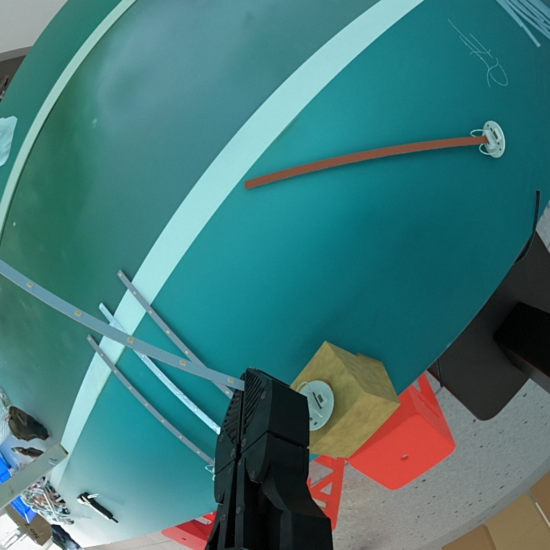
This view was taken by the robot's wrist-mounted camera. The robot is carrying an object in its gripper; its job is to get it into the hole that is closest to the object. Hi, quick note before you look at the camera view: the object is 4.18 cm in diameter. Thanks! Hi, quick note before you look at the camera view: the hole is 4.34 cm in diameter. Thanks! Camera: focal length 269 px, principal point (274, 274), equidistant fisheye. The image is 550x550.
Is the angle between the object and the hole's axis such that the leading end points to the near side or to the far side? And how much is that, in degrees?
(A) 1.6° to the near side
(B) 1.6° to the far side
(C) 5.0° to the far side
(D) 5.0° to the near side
C
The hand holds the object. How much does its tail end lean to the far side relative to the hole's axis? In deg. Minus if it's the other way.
-5.0
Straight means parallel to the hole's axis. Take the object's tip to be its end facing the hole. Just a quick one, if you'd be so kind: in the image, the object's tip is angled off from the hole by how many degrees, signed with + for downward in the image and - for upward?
-2.3°
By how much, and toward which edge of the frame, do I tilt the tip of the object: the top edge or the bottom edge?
2.3° toward the bottom edge
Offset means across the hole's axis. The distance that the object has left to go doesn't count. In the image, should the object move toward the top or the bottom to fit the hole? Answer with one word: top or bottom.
top
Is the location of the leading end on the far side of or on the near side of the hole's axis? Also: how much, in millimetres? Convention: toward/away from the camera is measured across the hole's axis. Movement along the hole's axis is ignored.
near side, 15.0 mm
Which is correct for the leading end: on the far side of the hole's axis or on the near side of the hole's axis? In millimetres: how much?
near side, 15.0 mm
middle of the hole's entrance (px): (314, 400)
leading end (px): (314, 405)
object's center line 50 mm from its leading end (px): (264, 392)
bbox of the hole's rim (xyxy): [298, 377, 332, 424]
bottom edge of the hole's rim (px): (306, 423)
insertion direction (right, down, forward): [0.81, 0.48, 0.35]
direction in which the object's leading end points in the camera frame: [0.77, 0.46, 0.43]
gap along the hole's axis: 11.4 mm
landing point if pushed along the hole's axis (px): (324, 408)
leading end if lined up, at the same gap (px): (305, 397)
